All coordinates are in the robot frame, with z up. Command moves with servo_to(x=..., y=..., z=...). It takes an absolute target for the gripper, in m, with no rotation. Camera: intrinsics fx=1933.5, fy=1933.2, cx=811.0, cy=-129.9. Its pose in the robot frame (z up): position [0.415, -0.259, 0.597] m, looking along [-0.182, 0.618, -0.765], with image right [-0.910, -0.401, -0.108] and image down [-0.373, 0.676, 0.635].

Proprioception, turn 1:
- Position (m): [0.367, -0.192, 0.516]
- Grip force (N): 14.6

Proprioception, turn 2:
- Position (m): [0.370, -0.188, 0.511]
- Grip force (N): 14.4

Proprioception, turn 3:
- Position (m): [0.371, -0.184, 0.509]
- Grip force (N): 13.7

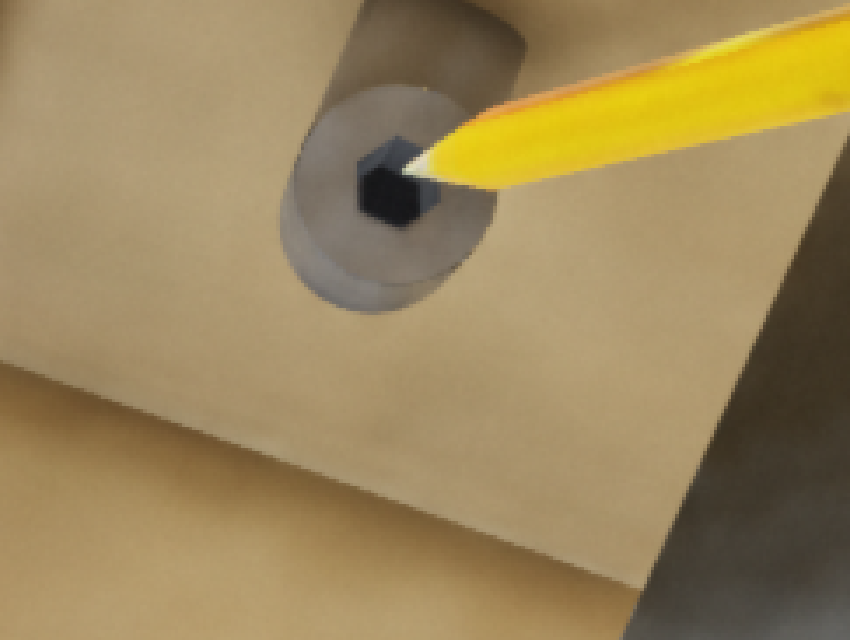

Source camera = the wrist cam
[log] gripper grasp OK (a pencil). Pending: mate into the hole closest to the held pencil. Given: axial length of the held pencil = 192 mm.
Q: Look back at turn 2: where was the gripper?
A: [0.370, -0.188, 0.511]

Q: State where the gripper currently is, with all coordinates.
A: [0.371, -0.184, 0.509]

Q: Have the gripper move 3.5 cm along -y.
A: servo_to(x=0.371, y=-0.219, z=0.509)
